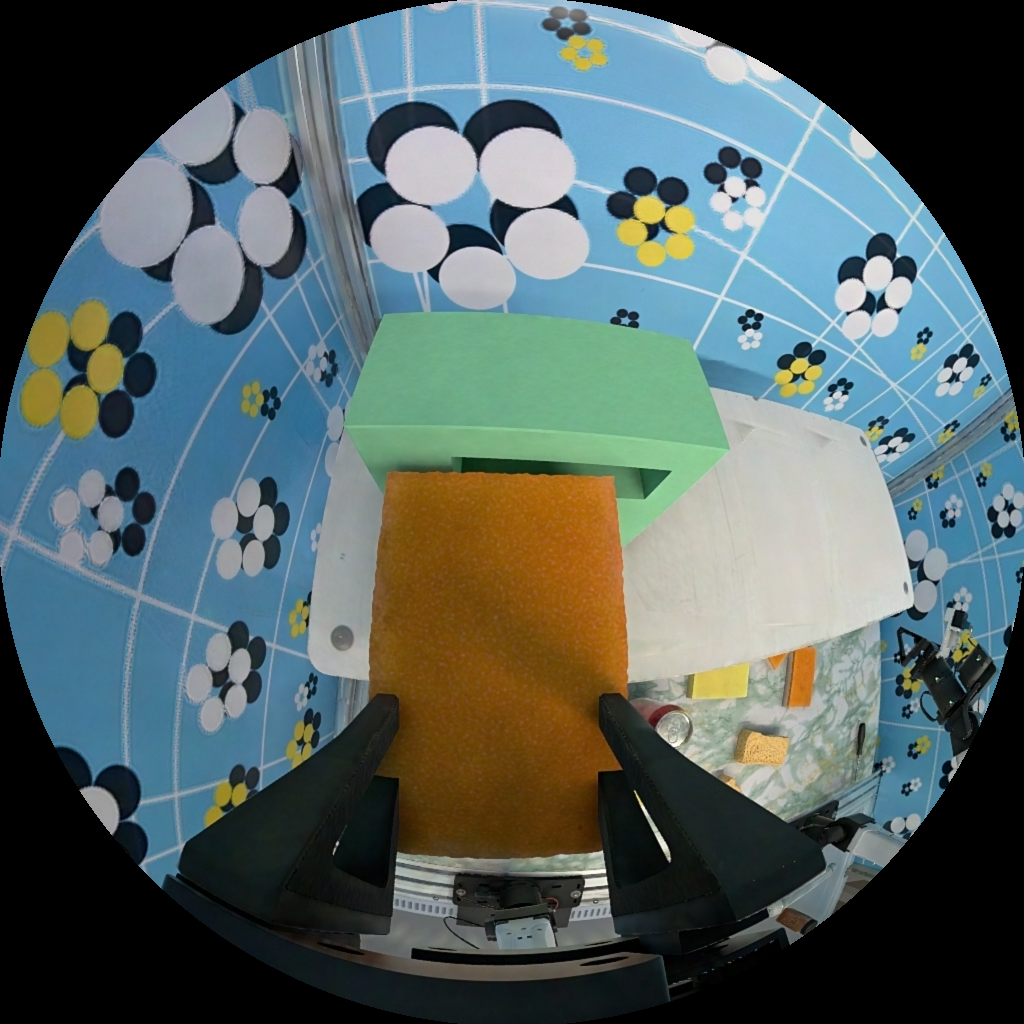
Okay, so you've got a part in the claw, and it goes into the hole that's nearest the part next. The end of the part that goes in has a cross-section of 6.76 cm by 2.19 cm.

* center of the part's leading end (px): (500, 485)
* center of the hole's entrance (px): (561, 480)
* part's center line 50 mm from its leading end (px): (498, 650)
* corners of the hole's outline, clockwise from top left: (450, 456), (673, 470), (645, 499), (456, 491)
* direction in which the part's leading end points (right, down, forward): [0.00, -0.95, 0.32]
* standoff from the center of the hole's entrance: 2.6 mm
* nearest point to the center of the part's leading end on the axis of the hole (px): (561, 487)
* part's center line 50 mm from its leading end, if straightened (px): (495, 651)
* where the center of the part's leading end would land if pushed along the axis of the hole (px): (500, 478)
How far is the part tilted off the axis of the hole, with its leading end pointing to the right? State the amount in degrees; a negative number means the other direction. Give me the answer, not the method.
0
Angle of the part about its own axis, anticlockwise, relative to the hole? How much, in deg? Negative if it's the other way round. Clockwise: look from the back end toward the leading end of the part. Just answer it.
1
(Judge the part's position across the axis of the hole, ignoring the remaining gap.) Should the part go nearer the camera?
No
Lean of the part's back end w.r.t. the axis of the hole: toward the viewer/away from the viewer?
away
